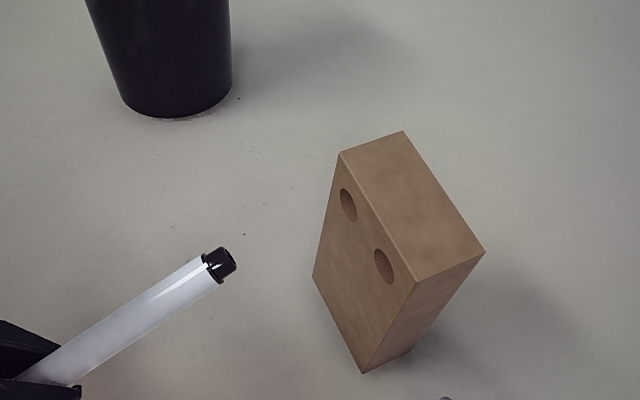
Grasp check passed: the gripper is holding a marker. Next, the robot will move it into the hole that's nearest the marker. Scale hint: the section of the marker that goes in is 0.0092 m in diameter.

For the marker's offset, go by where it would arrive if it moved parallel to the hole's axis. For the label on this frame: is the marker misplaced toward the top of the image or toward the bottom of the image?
Bottom
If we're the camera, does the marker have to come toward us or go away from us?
away from us
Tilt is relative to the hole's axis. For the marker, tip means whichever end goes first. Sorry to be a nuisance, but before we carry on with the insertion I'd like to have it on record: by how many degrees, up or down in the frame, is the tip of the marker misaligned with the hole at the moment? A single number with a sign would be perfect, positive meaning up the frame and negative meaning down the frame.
+13°
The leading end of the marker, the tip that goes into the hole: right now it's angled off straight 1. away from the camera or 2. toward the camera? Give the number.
2
